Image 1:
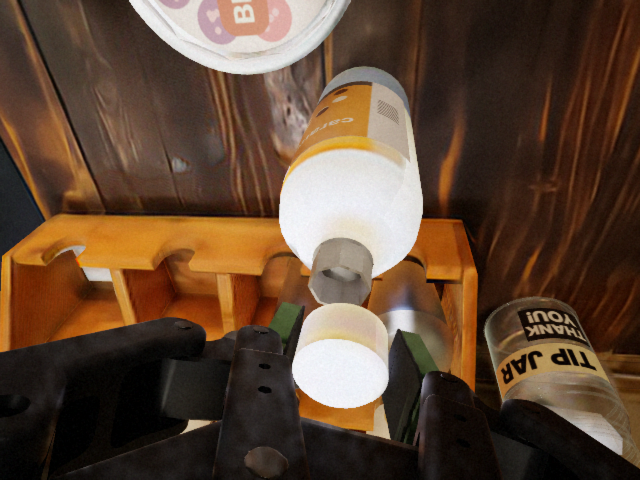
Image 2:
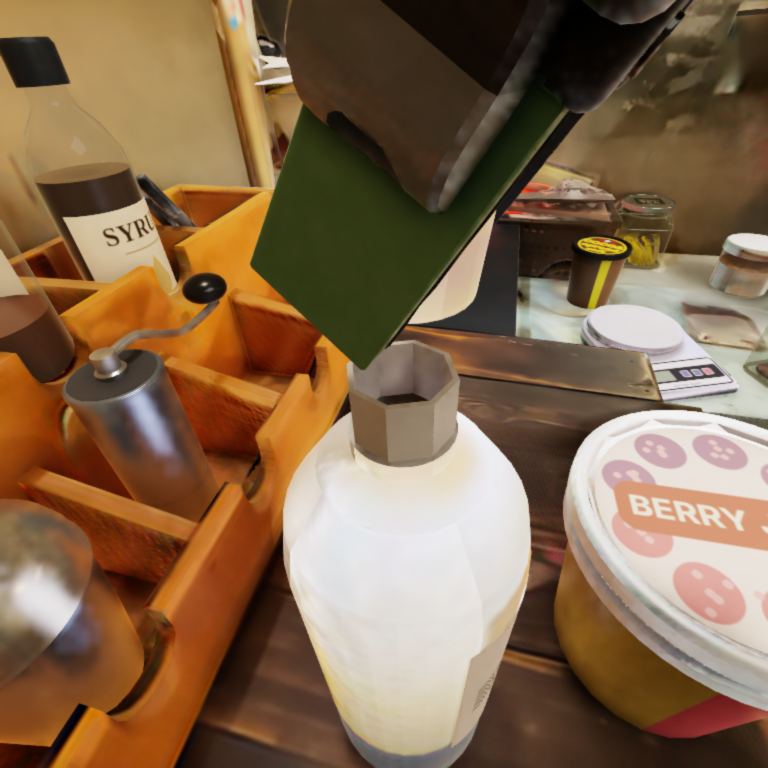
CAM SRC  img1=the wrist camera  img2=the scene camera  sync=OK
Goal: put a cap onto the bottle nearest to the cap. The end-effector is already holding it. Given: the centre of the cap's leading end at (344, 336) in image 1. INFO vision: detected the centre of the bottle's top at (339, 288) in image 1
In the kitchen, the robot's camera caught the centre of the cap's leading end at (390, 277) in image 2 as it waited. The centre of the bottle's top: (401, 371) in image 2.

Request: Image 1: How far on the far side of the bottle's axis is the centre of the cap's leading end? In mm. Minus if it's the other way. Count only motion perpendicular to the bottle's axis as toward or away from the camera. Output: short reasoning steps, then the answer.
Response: Image 1: leading end at (344, 336), bottle at (339, 288)
Image 2: leading end at (390, 277), bottle at (401, 371)
Let g be the gap along the axis, d the offset away from image 1's camera, and s the offset to the right in image 1
s ≈ 4.4 mm
In image 1 it looks 18.0 mm out along the axis: 0.69 g + 0.72 d - 0.01 s = 18.0
In image 2 it looks -1.6 mm across the axis (right is positive): -0.94 d - 0.33 s = -1.6
Solving: g = 26.0 mm, d = 0.2 mm
Answer: +0.2
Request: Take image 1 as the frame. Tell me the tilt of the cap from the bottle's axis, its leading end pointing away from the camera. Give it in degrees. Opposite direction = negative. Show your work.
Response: If it were straight, the cap would be seen about 51° from end-on
It's seen about 44° from end-on
Its rear end leans 51 - 44 = 7° towards the camera, so its leading end points away from the camera
Answer: +7
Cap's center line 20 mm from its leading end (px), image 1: (339, 378)
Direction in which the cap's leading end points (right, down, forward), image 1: [0.14, -0.49, 0.86]
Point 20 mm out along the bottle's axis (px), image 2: (399, 295)
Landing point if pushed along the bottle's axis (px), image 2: (394, 382)
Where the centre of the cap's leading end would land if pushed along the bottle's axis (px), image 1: (349, 289)
